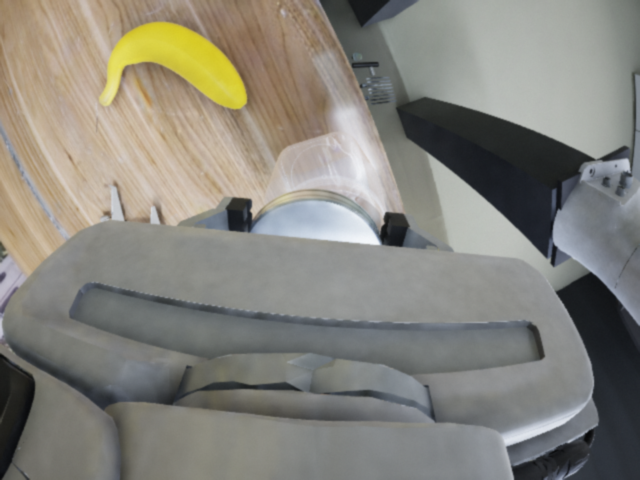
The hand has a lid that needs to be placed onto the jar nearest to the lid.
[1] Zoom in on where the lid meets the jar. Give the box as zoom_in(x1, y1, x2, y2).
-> zoom_in(170, 130, 430, 390)
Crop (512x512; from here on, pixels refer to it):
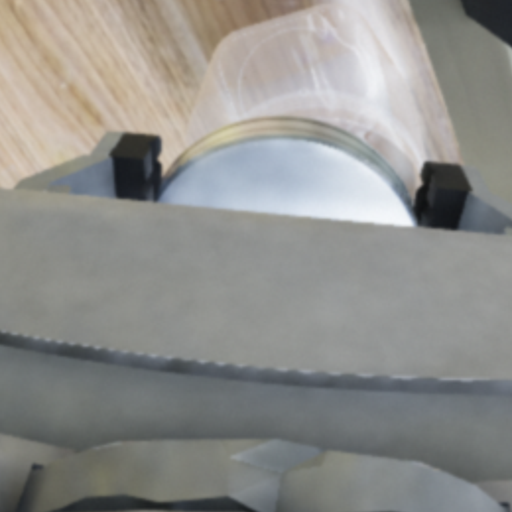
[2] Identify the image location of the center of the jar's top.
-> x=319, y=224
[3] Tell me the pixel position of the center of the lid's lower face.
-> x=282, y=247
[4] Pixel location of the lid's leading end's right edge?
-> x=418, y=241
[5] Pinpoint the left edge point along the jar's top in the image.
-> x=203, y=231
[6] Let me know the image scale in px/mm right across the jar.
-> 3.1
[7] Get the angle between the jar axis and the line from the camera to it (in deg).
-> 34°
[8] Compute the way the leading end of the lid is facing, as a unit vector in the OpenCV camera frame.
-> [0.02, -0.45, 0.89]
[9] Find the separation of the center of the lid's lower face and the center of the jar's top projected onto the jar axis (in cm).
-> 1.33 cm
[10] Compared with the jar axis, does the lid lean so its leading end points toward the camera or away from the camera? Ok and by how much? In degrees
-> Away, 6°
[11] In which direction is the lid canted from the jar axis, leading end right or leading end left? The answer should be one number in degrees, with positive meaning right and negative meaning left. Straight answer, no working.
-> 3
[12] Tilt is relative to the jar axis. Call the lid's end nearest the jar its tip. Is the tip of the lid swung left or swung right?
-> It's swung right.
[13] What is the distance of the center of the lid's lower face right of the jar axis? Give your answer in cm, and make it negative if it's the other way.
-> -1.22
